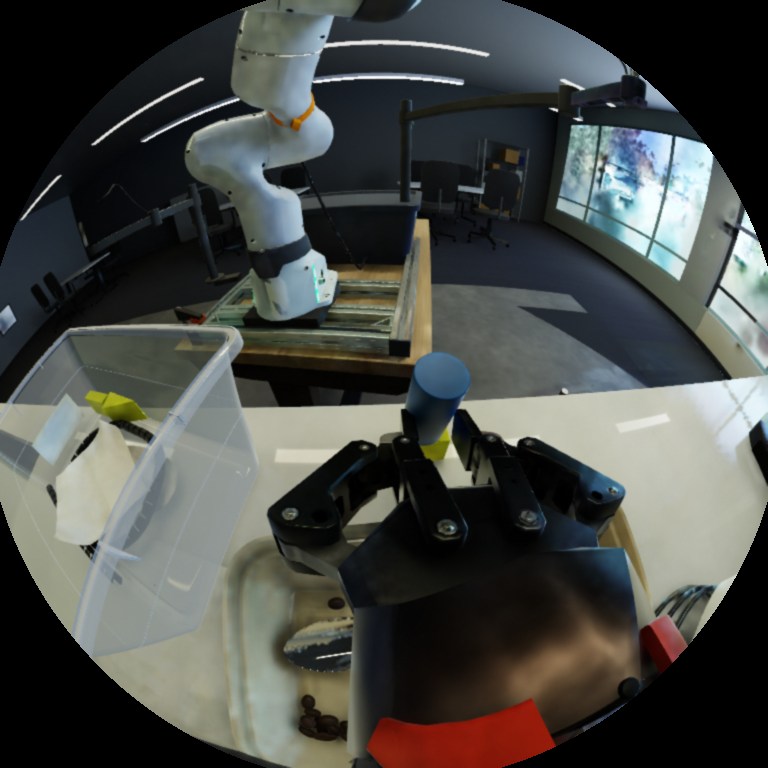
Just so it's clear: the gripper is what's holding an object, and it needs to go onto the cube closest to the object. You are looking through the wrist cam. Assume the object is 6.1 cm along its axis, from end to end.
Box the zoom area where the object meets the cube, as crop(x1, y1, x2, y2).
crop(310, 330, 480, 500)
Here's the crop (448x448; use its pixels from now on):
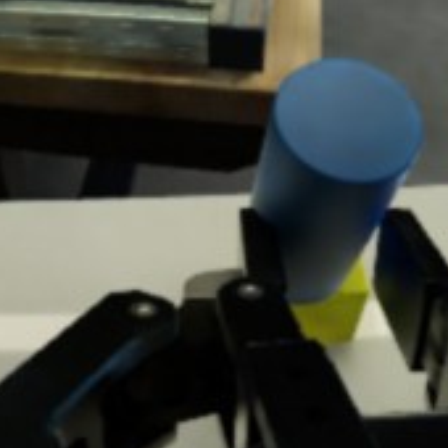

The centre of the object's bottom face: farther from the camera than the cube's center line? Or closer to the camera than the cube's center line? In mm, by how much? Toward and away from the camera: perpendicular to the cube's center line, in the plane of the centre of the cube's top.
4.3 mm closer

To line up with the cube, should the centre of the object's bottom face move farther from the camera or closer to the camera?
farther

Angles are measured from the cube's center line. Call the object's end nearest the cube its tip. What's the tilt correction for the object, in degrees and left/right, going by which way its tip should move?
7° right

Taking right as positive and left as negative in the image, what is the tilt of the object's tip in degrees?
-7°

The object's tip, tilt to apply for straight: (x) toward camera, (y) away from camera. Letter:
x

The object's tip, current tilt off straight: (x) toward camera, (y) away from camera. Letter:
y
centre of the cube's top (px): [309, 254]
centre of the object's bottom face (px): [296, 252]
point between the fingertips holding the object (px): [321, 246]
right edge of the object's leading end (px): [351, 265]
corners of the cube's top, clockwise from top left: [250, 219], [347, 209], [371, 292], [267, 304]
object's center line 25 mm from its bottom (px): [316, 207]
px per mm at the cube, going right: 3.7
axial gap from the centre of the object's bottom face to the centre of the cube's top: 5.9 mm
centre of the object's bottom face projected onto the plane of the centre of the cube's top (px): [294, 265]
